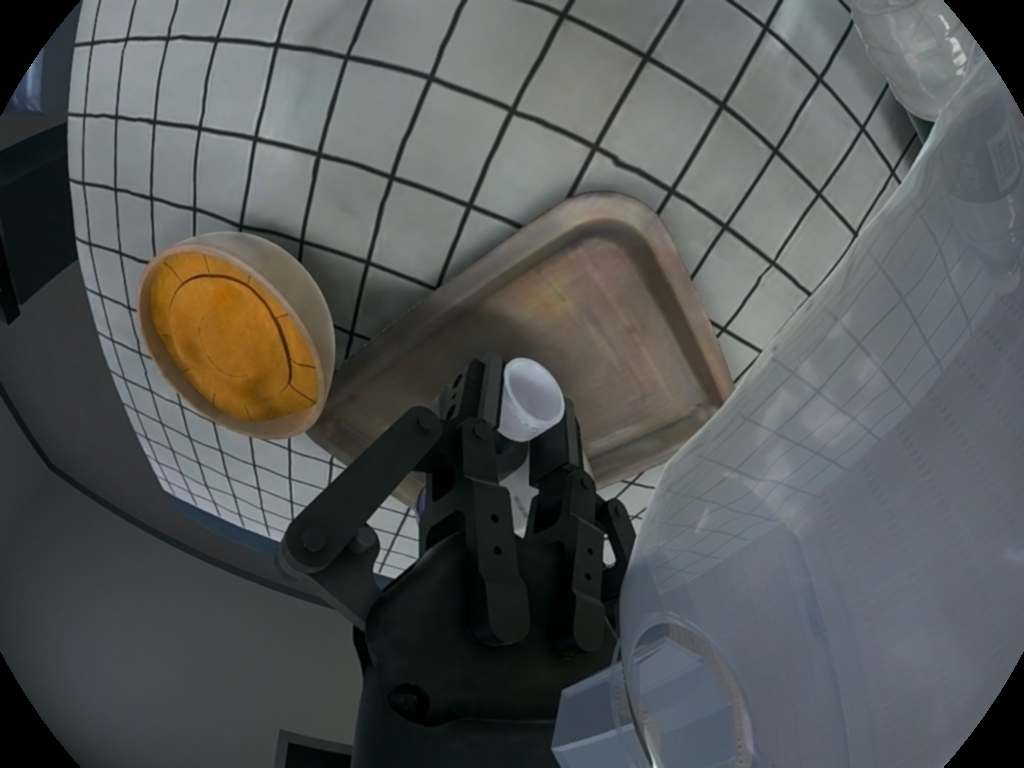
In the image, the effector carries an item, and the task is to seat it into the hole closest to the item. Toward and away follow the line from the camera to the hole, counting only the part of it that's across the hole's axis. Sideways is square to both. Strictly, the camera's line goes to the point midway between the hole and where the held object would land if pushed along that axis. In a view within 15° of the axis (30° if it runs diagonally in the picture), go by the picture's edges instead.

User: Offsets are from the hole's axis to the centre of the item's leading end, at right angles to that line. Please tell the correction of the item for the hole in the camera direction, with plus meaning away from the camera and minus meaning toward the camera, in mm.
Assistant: +2.0 mm
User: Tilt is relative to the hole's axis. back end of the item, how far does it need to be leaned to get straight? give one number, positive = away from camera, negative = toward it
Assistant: +6°
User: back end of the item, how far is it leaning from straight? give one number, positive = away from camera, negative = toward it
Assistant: -6°
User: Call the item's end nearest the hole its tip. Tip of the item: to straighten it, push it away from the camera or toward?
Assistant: Toward
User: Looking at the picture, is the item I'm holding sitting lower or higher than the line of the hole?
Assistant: lower
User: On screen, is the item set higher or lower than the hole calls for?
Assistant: lower
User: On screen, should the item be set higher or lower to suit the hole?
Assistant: higher
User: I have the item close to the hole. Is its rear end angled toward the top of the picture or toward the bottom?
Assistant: Bottom
